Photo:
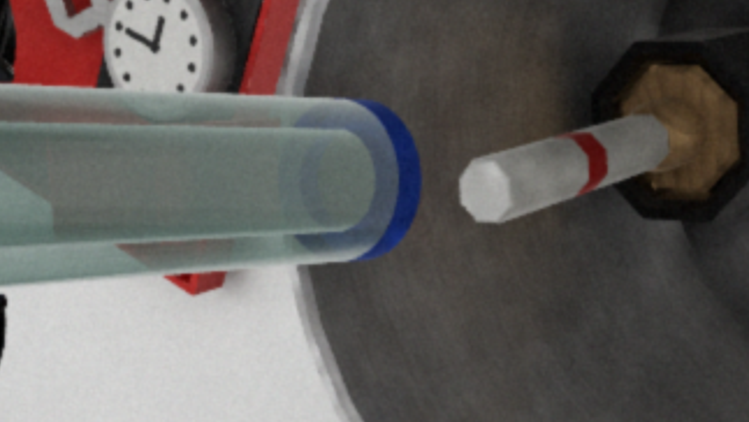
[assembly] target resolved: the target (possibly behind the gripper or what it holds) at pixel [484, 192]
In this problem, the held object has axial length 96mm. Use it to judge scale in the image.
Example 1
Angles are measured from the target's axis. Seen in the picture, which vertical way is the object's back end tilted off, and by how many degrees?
Up, 9°

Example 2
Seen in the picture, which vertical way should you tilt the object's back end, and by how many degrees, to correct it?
Down, 9°

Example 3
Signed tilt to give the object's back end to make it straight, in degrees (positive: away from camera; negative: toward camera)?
-2°

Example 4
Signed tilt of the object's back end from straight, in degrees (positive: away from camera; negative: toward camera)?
+2°

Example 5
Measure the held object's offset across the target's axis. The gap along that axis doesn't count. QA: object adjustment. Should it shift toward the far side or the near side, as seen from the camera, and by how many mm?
Near side, 4.4 mm

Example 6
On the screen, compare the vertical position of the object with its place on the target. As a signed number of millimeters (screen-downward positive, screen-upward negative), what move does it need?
+8.4 mm

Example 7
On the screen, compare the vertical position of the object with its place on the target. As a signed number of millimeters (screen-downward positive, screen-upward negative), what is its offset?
-8.4 mm

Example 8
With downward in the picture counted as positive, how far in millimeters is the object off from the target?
-8.4 mm
